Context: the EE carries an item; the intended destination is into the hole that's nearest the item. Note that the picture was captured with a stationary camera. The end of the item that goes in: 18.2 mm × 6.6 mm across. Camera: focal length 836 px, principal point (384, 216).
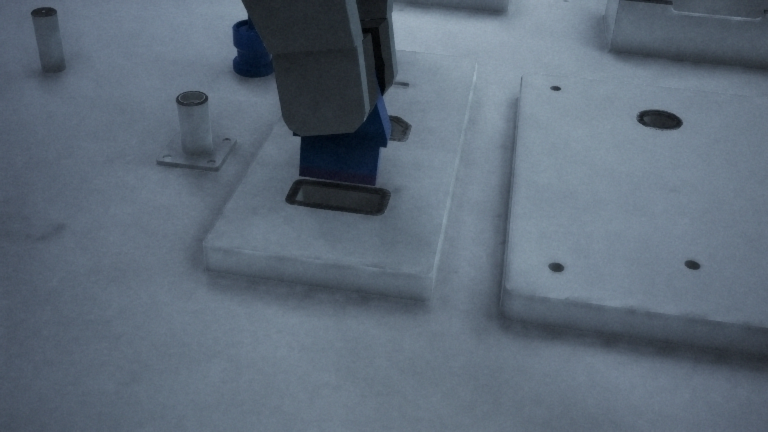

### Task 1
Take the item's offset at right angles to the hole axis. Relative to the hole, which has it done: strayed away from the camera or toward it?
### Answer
away

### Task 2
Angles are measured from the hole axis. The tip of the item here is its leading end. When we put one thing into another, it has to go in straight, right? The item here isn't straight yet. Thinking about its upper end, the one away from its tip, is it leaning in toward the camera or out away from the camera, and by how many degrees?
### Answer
Out away from the camera, 9 degrees.

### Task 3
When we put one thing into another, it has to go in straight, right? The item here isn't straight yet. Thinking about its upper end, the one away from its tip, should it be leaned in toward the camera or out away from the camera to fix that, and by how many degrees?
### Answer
In toward the camera, 9 degrees.

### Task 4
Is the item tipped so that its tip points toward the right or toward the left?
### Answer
Its tip points toward the left.

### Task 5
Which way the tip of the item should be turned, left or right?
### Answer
It should be turned to the right.

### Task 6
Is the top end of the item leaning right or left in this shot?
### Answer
Right.

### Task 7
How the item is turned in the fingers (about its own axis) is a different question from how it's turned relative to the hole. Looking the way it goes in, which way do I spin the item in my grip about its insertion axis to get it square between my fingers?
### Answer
Clockwise

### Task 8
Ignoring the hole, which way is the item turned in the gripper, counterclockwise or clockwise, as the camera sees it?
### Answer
It's turned counterclockwise in the gripper.

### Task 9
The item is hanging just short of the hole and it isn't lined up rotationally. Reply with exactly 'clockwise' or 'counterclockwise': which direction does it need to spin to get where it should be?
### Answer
clockwise

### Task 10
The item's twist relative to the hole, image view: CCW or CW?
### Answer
CCW
